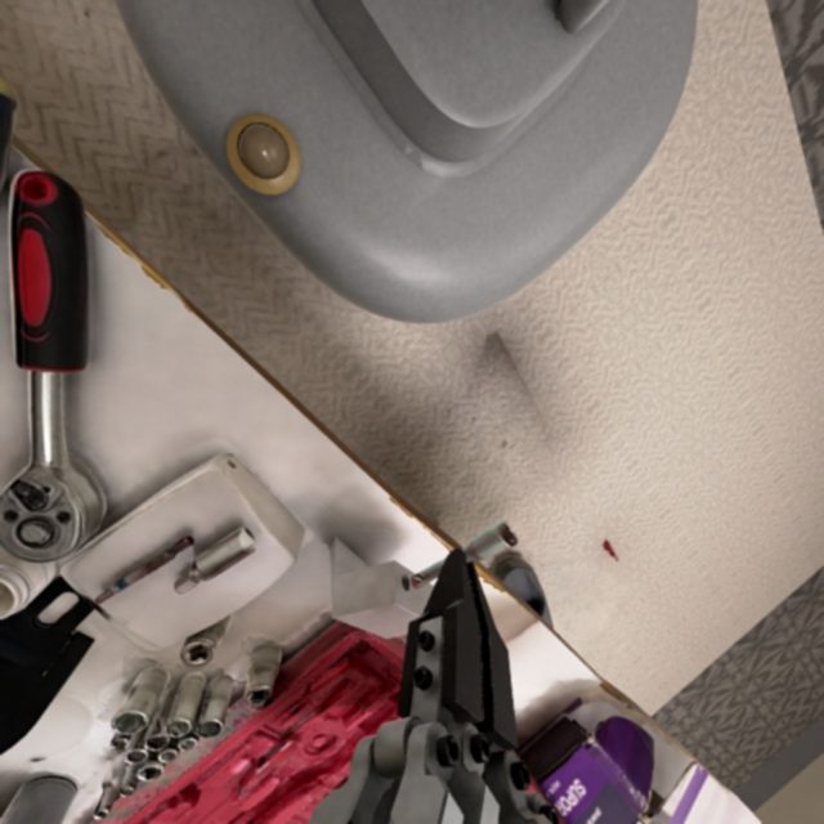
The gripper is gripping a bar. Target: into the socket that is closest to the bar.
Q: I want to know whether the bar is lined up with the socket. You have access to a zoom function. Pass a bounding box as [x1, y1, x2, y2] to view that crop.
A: [340, 540, 470, 670]
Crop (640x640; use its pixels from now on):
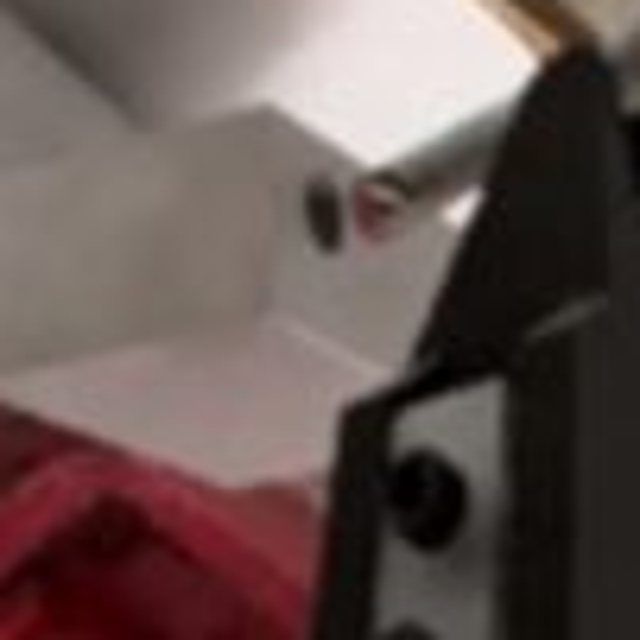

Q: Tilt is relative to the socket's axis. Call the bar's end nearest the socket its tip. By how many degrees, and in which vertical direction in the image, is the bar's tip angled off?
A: 11° down

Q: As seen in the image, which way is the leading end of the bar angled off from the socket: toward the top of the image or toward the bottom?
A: bottom
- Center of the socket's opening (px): (324, 211)
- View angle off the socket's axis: 62°
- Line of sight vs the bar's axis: 61°
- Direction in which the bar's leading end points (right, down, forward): [-0.79, 0.54, 0.28]
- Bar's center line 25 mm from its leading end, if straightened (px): (622, 151)
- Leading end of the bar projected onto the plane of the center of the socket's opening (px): (309, 227)
